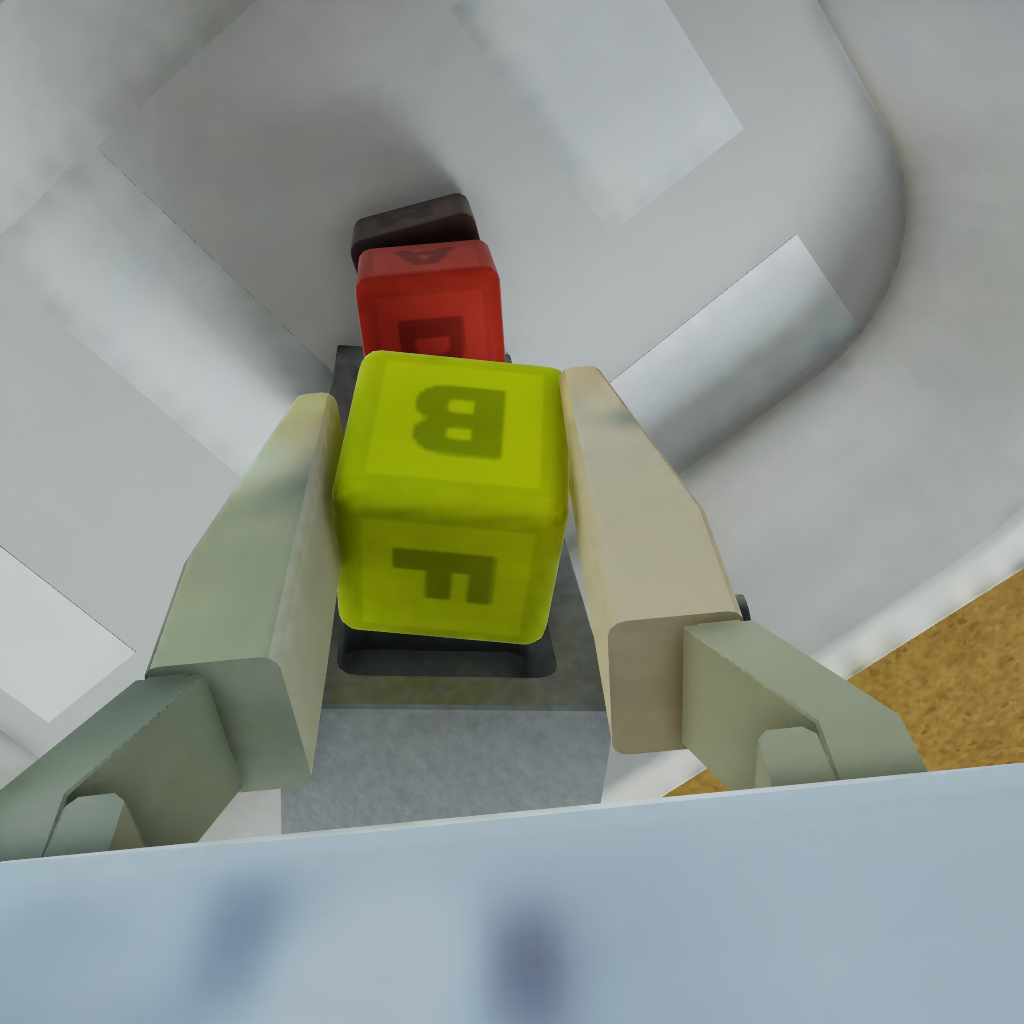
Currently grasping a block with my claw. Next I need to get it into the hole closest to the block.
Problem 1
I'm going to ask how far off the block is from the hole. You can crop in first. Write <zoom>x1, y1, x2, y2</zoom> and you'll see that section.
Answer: <zoom>240, 280, 710, 750</zoom>
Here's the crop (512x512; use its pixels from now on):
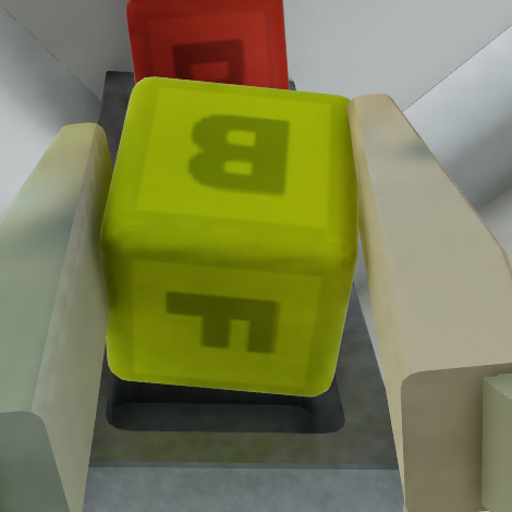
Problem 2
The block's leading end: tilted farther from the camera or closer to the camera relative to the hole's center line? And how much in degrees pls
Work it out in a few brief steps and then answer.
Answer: If it were straight, the block would be seen about 60° from end-on
It's seen about 39° from end-on
Its rear end leans 60 - 39 = 21° closer to the camera, so its leading end points farther from the camera
Answer: Farther, 21 degrees
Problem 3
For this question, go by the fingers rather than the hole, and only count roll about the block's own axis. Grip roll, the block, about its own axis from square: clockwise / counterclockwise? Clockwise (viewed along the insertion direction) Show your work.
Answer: Across its leading end, its midline runs from (125, 301) to (328, 319)
Square in the fingers, that would run from (124, 309) to (328, 311)
So it's rolled about 6° clockwise
Answer: Clockwise
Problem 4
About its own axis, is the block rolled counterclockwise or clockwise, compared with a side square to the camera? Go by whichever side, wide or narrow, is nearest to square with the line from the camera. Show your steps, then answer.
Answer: Across its leading end, its midline runs from (125, 301) to (328, 319)
Square to the camera, that would run from (125, 303) to (328, 317)
So it's rolled about 2° clockwise
Answer: Clockwise
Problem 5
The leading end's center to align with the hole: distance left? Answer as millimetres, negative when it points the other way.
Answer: +0.1
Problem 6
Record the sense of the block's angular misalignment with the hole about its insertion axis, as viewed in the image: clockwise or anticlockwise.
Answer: clockwise
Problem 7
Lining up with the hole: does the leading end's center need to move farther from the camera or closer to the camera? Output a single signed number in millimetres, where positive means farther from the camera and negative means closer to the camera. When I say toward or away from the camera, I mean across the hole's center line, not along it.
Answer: +0.1
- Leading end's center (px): (227, 310)
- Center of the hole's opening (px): (223, 365)
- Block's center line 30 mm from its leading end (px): (237, 176)
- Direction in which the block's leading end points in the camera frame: [-0.09, 0.67, 0.74]
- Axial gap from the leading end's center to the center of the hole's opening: 10.6 mm
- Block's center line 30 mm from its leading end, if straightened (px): (239, 136)
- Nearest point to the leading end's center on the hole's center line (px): (227, 310)
